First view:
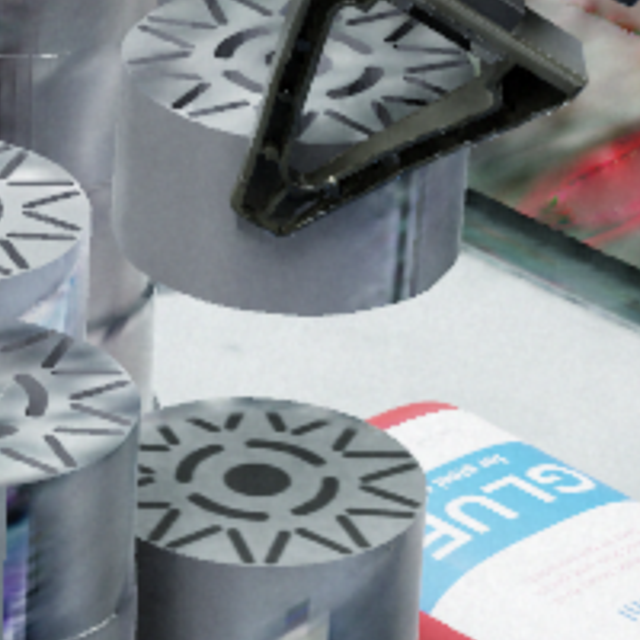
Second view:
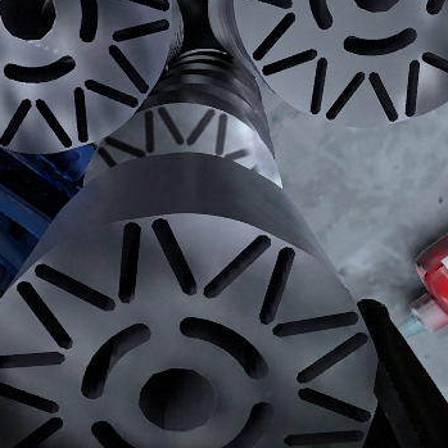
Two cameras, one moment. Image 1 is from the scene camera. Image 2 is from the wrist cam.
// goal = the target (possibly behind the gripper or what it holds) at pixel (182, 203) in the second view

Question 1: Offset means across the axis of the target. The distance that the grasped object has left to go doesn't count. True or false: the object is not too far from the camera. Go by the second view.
False
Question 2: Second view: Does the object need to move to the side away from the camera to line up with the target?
No
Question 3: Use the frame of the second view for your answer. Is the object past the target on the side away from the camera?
Yes
